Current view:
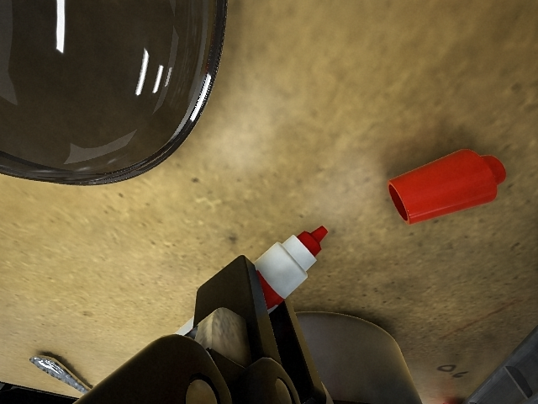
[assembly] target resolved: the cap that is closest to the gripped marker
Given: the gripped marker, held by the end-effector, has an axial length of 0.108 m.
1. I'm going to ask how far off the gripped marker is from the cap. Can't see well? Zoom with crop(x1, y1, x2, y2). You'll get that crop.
crop(170, 90, 430, 350)
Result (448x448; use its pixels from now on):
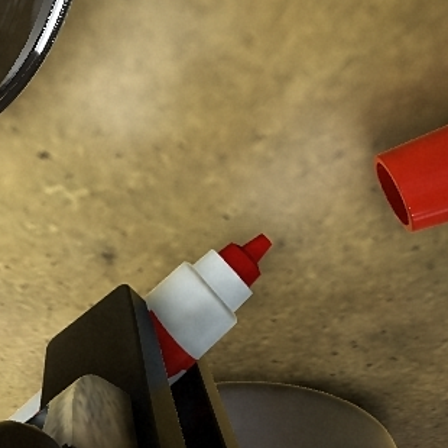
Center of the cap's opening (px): [391, 193]
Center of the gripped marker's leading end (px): [266, 239]
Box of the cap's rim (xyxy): [376, 162, 408, 225]
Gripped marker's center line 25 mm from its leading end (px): [179, 319]
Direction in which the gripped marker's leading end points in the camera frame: [0.75, -0.66, 0.06]
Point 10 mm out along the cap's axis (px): [340, 211]
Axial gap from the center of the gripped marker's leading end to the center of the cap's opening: 25.9 mm
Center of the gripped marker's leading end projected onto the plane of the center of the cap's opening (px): [394, 194]
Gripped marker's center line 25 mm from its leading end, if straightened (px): [164, 275]
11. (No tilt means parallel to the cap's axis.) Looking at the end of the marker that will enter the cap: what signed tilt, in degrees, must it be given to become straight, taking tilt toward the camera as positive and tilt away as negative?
17°
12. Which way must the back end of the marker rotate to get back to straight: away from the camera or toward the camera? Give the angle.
Away from the camera, 17°
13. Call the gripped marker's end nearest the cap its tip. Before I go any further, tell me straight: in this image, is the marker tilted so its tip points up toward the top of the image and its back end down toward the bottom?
Yes
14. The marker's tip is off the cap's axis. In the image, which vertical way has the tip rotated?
Up
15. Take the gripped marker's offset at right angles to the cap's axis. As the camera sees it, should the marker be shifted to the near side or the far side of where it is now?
the far side
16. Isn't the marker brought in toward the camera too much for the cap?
Yes
